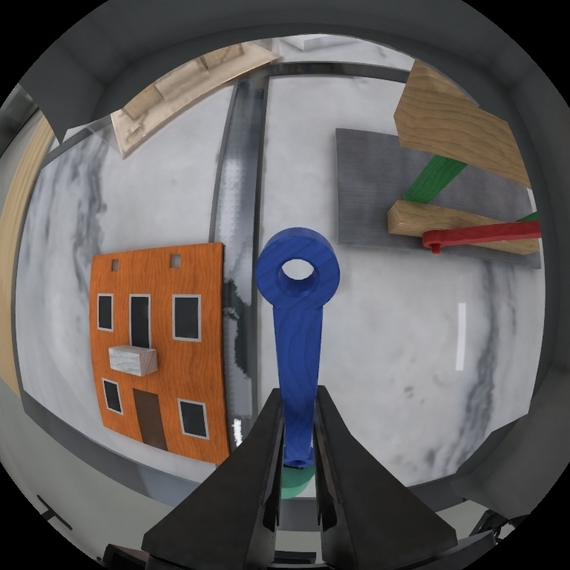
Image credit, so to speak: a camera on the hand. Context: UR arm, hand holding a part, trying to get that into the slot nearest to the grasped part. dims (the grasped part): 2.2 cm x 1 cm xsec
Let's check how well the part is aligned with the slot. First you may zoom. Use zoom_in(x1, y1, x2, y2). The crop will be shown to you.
zoom_in(230, 390, 350, 510)
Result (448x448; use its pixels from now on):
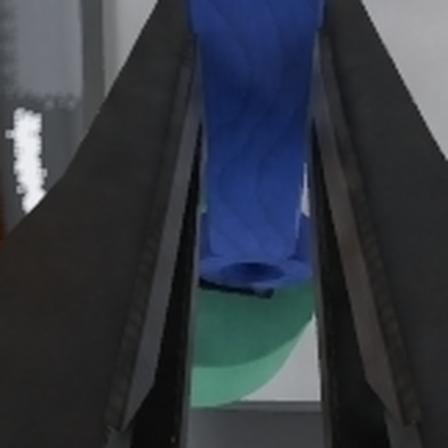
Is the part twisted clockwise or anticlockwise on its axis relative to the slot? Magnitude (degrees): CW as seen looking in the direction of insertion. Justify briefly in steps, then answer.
Across its leading end, its midline runs from (224,265) to (283,267)
Matched to the slot, that would run from (224,263) to (283,269)
So it's rolled about 4° anticlockwise
Answer: 4° anticlockwise
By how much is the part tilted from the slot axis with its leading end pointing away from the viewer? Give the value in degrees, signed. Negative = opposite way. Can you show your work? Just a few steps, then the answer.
Leading end at (253,266)
50 mm back along its center line: (255,160)
If it were straight, that would be at (297,141)
The difference has a component of 26.0 px toward the viewer
At about 5.59 px/mm, that's 26.0 / 5.59 = 4.7 mm
Its back end leans asin(4.7 / 50) = 5° that way, so its leading end points away from the viewer
Answer: 5
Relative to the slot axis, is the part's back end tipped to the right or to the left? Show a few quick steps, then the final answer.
Leading end at (253,266)
50 mm back along its center line: (255,160)
If it were straight, that would be at (297,141)
The difference has a component of 36.1 px to the left
At about 6.89 px/mm, that's 36.1 / 6.89 = 5.2 mm
Its back end leans asin(5.2 / 50) = 6° that way, so its leading end points to the right
Answer: left
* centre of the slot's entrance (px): (210,262)
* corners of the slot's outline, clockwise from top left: (156,229), (271,248), (265,295), (146,275)
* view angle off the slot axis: 23°
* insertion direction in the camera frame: [-0.09, 0.91, 0.40]
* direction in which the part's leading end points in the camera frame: [0.04, 0.89, 0.46]
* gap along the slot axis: 3.0 mm
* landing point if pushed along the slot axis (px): (251,272)
